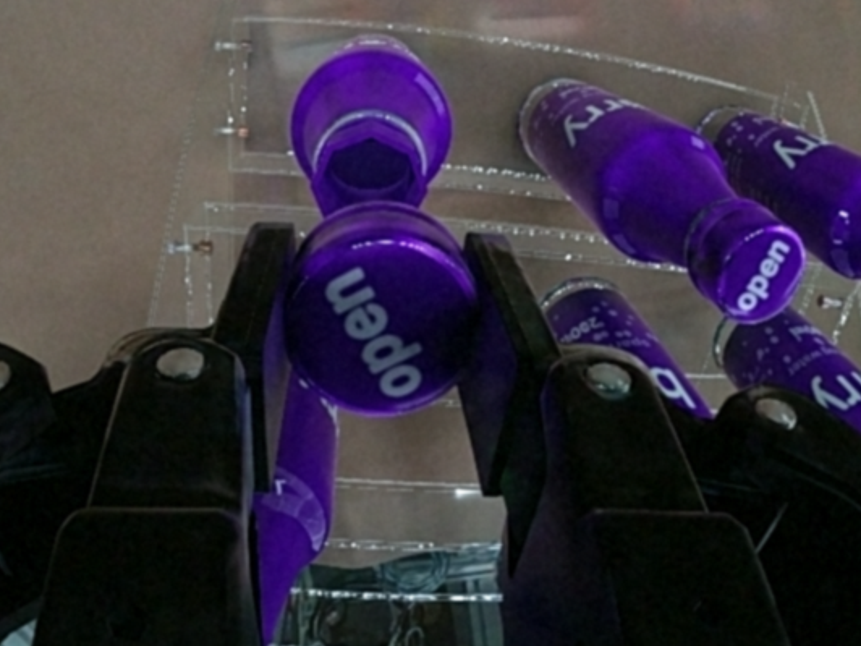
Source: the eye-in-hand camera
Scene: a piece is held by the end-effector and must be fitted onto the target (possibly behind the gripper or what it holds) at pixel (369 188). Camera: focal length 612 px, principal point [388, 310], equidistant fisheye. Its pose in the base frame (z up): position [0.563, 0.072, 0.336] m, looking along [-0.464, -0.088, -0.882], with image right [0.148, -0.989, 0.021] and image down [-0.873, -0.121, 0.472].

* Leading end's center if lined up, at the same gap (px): [367, 247]
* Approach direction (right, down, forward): [-0.02, -0.47, 0.88]
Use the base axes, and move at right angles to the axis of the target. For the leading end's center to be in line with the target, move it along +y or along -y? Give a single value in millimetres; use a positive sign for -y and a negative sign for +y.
-2.9
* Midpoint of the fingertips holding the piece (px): [378, 286]
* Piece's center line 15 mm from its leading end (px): [382, 325]
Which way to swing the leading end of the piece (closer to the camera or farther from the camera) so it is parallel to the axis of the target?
Closer
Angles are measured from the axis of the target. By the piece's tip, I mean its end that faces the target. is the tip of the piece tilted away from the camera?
yes
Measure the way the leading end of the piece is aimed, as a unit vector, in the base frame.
[-0.12, 0.00, -0.99]
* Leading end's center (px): [379, 290]
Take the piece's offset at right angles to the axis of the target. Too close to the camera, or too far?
Too far.
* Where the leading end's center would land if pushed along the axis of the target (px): [378, 222]
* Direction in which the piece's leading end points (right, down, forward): [-0.04, -0.36, 0.93]
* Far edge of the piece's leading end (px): [379, 371]
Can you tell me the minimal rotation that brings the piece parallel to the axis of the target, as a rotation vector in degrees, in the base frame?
[0, -7, 0]
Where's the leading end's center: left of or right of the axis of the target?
Right
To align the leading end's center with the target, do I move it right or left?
Left
